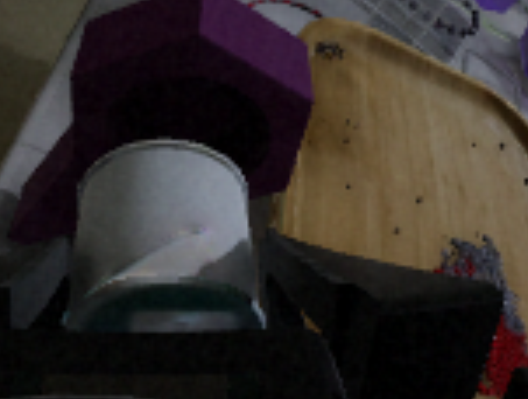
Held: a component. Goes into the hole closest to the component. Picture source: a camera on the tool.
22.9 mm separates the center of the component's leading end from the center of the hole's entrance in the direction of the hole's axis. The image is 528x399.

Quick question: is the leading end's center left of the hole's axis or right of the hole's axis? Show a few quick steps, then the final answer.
Leading end at [162, 201], hole at [186, 139]
Gap along the axis ≈ 22.9 mm
Pushed straight in, it lands at [169, 143]
Its miss has a component of 16.3 px left
Scale that way ≈ 3.24 px/mm
Offset = 16.3 / 3.24 = 5.0 mm
=> left
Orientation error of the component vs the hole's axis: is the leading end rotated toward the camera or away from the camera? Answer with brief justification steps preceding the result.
Leading end at [162, 201]
30 mm back along its center line: [162, 286]
If it were straight, that would be at [151, 291]
The difference has a component of 5.4 px toward the camera
At about 1.89 px/mm, that's 5.4 / 1.89 = 2.9 mm
Its back end leans asin(2.9 / 30) = 6° that way, so its leading end points away from the camera
=> away
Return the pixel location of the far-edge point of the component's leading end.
[158, 253]
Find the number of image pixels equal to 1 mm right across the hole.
3.2
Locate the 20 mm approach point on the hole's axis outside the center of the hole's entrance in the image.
[181, 190]
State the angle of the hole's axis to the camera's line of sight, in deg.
47°
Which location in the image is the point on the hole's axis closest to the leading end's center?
[180, 198]
